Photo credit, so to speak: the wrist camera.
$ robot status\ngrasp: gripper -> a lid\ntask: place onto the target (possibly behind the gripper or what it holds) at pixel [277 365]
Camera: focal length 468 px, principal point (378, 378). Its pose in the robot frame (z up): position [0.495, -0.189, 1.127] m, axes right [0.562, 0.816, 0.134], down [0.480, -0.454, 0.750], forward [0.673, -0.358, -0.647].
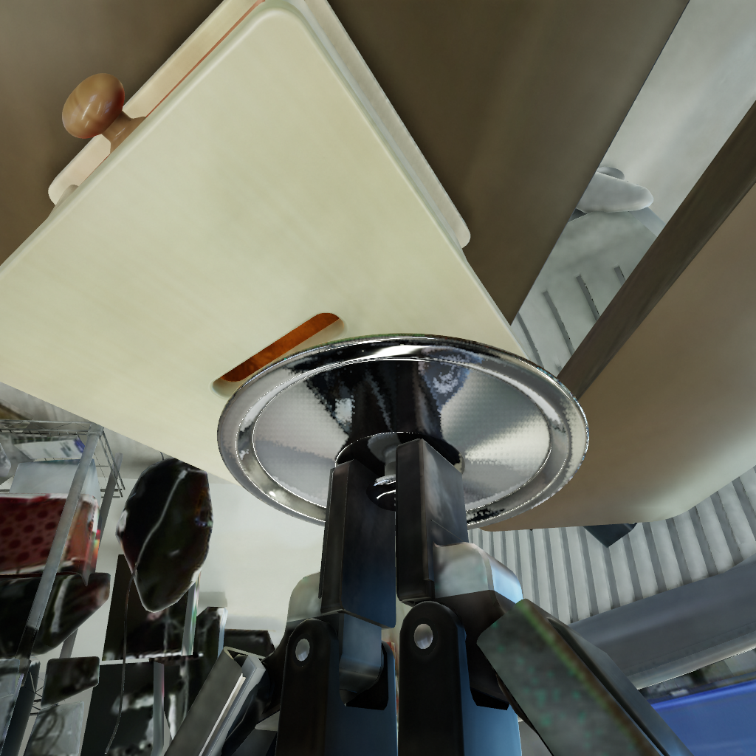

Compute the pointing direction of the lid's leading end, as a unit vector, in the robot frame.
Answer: [0.09, 0.13, -0.99]

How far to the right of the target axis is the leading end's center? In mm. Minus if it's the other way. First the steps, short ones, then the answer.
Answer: Leading end at (387, 454), target at (277, 365)
Gap along the axis ≈ 48.0 mm
Pushed straight on, it lands at (366, 336)
Its miss has a component of 90.9 px right
Scale that way ≈ 2.85 px/mm
Offset = 90.9 / 2.85 = 31.9 mm
Final answer: +31.9

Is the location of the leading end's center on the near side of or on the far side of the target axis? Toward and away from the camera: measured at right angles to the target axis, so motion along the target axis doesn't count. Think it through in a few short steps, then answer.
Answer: Leading end at (387, 454), target at (277, 365)
Gap along the axis ≈ 48.0 mm
Pushed straight on, it lands at (366, 336)
Its miss has a component of 23.1 px to the near side
Scale that way ≈ 1.98 px/mm
Offset = 23.1 / 1.98 = 11.7 mm
Final answer: Near side

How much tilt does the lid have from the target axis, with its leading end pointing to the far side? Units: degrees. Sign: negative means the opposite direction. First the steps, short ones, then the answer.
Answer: If it were straight, the lid would be seen about 59° from end-on
It's seen about 59° from end-on
Its rear end leans 59 - 59 = 0°
Final answer: 0

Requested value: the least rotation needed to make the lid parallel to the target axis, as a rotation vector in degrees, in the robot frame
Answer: [-7, 5, 0]

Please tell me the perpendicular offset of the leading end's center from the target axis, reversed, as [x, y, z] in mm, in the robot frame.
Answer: [-9.7, -32.6, 0.0]

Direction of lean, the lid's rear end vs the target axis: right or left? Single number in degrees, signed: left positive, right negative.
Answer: +9

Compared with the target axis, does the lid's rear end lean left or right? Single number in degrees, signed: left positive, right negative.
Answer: +9

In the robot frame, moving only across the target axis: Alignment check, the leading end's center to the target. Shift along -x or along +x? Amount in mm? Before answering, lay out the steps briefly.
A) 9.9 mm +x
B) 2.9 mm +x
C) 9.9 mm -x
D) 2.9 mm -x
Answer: Move right ≈ -31.9 mm, along [0.60, 0.80, 0.00]
Move to the far side ≈ 11.6 mm, along [0.80, -0.60, 0.00]
x: -31.9 × 0.6 + 11.6 × 0.8 = -9.9 mm
Final answer: C
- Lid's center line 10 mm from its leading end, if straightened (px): (392, 486)
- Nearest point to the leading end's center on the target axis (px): (277, 486)
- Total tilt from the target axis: 9 degrees
